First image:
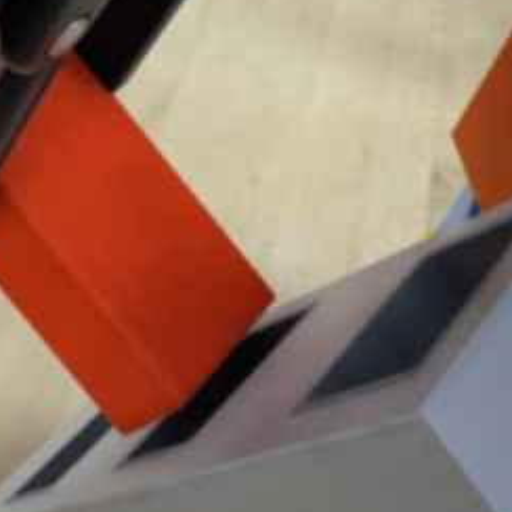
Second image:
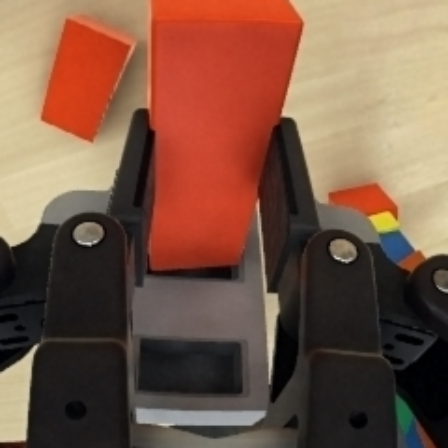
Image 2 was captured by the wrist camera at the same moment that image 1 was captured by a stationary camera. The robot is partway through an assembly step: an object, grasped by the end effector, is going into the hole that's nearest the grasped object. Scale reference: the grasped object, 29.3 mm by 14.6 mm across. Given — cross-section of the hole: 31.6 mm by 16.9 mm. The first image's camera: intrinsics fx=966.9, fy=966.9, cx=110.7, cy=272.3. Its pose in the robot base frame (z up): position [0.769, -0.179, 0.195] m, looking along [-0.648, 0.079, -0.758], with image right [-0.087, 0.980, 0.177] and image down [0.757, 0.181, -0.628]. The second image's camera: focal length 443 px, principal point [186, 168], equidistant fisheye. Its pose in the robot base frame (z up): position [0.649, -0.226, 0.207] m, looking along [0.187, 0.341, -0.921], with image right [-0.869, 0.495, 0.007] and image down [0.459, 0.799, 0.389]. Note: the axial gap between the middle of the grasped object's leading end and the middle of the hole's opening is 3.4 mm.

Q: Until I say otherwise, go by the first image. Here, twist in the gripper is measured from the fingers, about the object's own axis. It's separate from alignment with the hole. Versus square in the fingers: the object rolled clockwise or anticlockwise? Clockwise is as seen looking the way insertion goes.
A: Anticlockwise
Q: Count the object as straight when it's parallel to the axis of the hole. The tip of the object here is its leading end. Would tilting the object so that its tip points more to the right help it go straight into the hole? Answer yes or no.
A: no
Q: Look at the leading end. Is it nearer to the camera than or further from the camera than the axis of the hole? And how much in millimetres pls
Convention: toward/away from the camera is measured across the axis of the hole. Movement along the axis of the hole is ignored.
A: 0 mm
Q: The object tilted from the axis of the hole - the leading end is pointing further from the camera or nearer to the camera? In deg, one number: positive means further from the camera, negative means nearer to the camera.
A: -0.9
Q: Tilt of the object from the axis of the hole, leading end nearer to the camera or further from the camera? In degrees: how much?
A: Nearer, 0.9°
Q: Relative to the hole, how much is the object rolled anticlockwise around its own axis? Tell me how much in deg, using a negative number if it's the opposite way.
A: 7.6
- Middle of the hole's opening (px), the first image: [218, 383]
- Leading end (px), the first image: [203, 366]
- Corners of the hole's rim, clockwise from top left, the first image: [242, 338], [311, 308], [188, 440], [123, 461]
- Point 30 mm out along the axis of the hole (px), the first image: [93, 220]
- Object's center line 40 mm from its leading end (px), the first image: [28, 152]
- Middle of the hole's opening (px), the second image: [192, 255]
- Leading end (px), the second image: [192, 250]
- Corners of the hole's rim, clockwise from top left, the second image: [148, 232], [236, 237], [238, 279], [144, 274]
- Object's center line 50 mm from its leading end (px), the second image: [207, 142]
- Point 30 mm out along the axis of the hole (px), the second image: [201, 203]
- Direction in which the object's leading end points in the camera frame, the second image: [-0.06, 0.68, 0.73]
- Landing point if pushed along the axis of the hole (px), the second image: [191, 255]
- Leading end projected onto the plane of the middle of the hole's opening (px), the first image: [217, 384]
